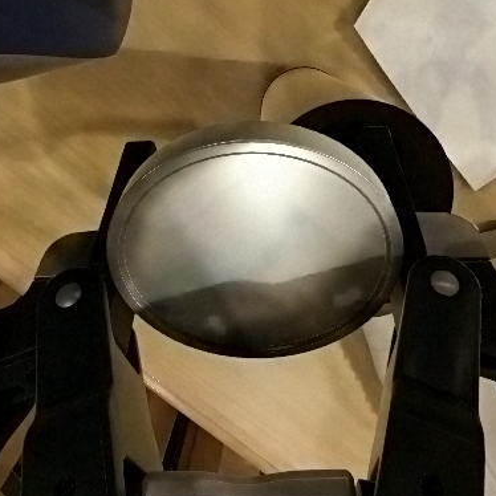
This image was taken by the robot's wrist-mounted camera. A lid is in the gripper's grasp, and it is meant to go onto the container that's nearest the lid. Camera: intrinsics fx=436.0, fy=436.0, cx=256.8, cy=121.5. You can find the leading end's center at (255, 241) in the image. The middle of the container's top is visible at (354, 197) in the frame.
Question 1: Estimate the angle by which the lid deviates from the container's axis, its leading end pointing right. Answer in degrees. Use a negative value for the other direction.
4
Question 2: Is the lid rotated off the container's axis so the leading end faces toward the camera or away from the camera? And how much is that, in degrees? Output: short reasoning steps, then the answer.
Leading end at (255, 241)
10 mm back along its center line: (254, 279)
If it were straight, that would be at (253, 265)
The difference has a component of 15.5 px away from the camera
At about 5.1 px/mm, that's 15.5 / 5.1 = 3.0 mm
Its rear end leans asin(3.0 / 10) = 17° that way, so its leading end points toward the camera
Answer: 17 deg toward
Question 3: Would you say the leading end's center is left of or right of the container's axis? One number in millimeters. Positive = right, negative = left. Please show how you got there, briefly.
Leading end at (255, 241), container at (354, 197)
Gap along the axis ≈ 31.2 mm
Pushed straight on, it lands at (258, 191)
Its miss has a component of 91.3 px left
Scale that way ≈ 3.65 px/mm
Offset = 91.3 / 3.65 = 25.0 mm
Answer: -25.0
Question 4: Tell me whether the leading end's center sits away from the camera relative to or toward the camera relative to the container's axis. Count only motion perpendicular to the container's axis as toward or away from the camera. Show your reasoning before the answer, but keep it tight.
Leading end at (255, 241), container at (354, 197)
Gap along the axis ≈ 31.2 mm
Pushed straight on, it lands at (258, 191)
Its miss has a component of 29.8 px toward the camera
Scale that way ≈ 3.48 px/mm
Offset = 29.8 / 3.48 = 8.6 mm
Answer: Toward
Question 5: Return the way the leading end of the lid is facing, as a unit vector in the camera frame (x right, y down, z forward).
[0.01, -0.47, 0.88]
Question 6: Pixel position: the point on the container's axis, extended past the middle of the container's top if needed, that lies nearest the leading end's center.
(384, 249)
